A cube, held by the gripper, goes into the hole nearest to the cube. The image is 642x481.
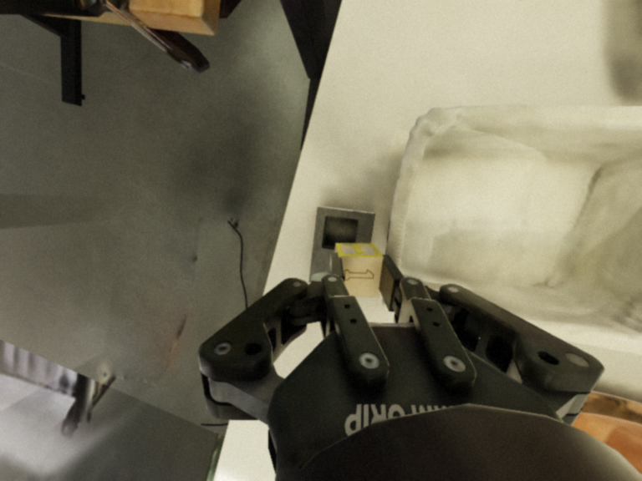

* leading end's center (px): (353, 261)
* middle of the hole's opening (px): (339, 234)
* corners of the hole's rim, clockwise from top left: (325, 215), (358, 219), (353, 252), (321, 248)
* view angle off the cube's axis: 23.1°
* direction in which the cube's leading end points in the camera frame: [0.00, -0.29, 0.96]

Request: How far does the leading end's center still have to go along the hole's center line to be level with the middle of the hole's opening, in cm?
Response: Can't tell exactly from nearly end-on: about 1.7 to 4.1 cm. A look from the side would help.
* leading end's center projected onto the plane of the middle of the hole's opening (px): (354, 251)
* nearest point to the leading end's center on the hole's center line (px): (335, 240)

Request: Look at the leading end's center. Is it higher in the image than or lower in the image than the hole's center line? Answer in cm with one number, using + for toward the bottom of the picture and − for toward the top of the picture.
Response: 1.6

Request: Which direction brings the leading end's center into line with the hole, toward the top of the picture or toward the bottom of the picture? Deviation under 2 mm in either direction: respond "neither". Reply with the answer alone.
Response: up

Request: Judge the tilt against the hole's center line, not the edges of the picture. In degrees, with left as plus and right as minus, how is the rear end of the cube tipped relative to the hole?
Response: -9.0°

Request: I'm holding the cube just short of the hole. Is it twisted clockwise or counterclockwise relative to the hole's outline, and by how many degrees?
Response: Counterclockwise, 5.0 degrees.

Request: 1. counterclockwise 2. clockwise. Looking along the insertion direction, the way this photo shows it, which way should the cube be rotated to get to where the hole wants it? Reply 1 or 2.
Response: 2

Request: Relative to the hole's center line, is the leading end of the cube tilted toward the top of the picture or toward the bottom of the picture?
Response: up

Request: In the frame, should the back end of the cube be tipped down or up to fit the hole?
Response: up
